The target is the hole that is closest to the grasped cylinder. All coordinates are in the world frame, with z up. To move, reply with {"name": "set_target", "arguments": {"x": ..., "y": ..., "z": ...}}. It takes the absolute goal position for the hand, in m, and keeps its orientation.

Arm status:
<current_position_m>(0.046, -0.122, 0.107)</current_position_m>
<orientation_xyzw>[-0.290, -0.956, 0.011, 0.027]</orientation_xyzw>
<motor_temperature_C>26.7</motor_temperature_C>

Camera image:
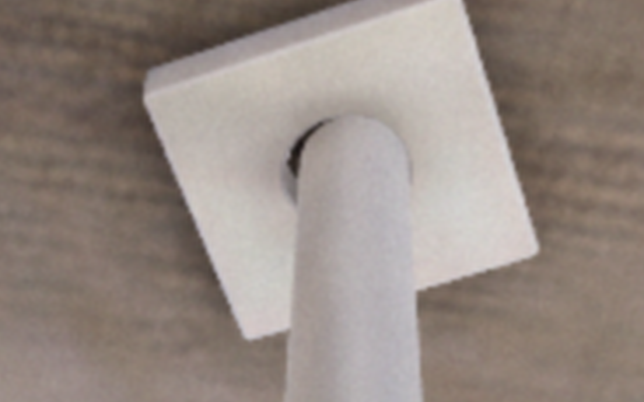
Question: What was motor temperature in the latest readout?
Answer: 26.7 C
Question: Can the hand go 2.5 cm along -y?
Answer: {"name": "set_target", "arguments": {"x": 0.046, "y": -0.147, "z": 0.107}}
